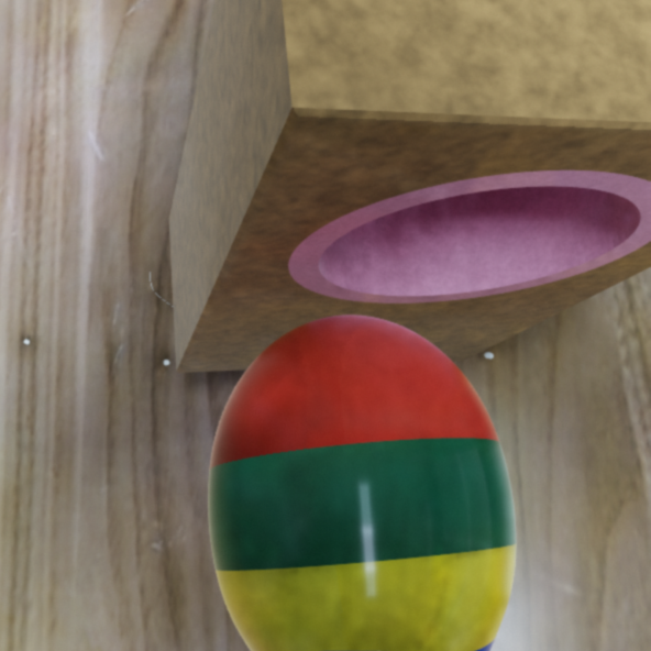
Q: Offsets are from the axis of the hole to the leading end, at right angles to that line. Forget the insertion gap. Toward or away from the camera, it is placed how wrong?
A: Too far away from the camera

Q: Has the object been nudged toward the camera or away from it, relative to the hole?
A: Away from it

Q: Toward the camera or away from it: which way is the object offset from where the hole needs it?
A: Away

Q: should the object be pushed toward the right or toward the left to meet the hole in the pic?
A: toward the right

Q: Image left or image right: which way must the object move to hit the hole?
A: Image right
